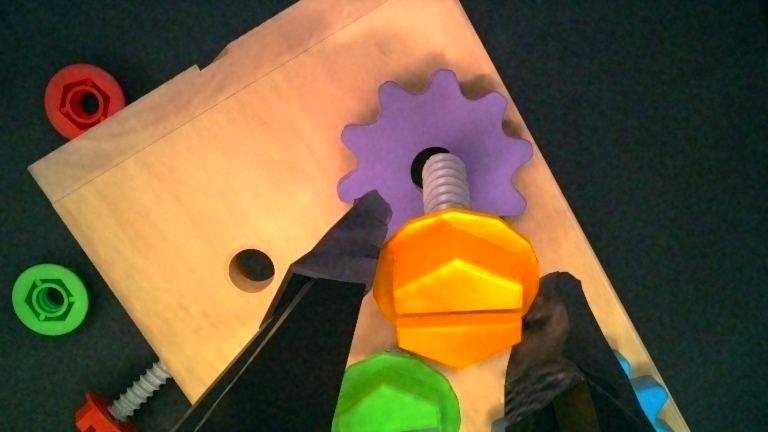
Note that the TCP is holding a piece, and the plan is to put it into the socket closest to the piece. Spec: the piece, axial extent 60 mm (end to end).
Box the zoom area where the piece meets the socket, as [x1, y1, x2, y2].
[350, 100, 510, 260]
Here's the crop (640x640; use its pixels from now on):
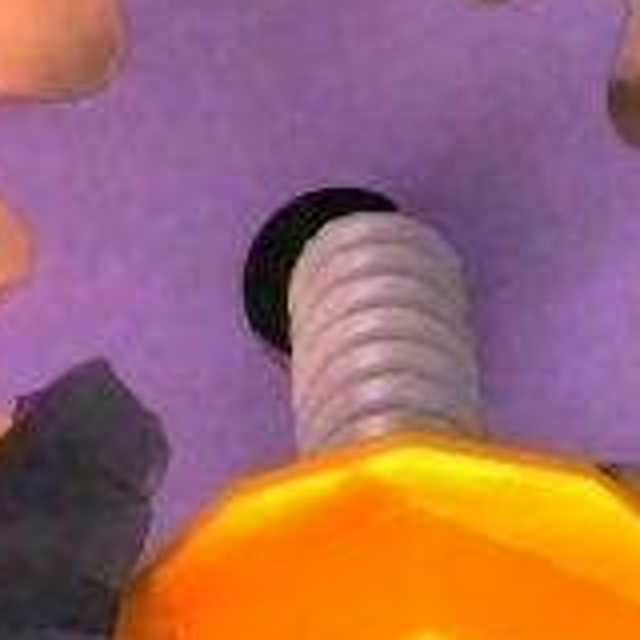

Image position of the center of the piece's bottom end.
(377, 281)

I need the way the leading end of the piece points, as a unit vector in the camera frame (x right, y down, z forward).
[0.03, -0.54, 0.84]

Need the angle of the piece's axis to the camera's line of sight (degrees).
29

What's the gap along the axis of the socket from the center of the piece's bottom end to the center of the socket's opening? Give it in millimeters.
Hard to tell from nearly end-on: roughly 0 to 20 mm. A look from the side would settle it.

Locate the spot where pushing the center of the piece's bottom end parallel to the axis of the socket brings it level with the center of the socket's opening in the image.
(369, 273)

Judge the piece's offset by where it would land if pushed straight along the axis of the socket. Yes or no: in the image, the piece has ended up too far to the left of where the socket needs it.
No

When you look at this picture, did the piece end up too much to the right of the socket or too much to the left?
right

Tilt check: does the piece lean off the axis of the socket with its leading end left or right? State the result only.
right

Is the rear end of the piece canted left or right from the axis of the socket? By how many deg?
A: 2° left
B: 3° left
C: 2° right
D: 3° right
B

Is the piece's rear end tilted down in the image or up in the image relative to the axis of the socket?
down

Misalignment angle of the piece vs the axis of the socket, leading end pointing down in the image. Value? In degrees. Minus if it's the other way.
-21

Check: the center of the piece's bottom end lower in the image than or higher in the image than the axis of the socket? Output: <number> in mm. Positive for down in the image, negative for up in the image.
-0.9

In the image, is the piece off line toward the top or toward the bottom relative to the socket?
Toward the top
